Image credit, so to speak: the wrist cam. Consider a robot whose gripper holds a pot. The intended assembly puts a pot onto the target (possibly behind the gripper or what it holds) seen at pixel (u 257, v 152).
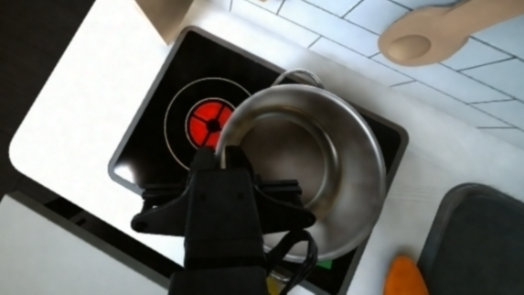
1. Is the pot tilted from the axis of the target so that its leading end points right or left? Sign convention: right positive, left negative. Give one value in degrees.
-1.2
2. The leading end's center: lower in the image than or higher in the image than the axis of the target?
Lower
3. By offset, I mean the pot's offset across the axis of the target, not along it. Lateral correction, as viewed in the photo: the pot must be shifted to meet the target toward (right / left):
Left
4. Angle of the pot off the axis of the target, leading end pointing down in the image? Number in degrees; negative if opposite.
6.8
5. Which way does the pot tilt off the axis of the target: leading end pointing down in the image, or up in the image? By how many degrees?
6.8 degrees down
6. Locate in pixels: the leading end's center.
[280, 163]
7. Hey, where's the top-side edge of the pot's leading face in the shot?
[276, 111]
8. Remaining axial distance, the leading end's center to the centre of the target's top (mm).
Unclear from nearly end-on: roughly 10 to 37 mm. A side view would help.
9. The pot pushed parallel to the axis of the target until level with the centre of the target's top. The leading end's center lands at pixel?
[272, 158]
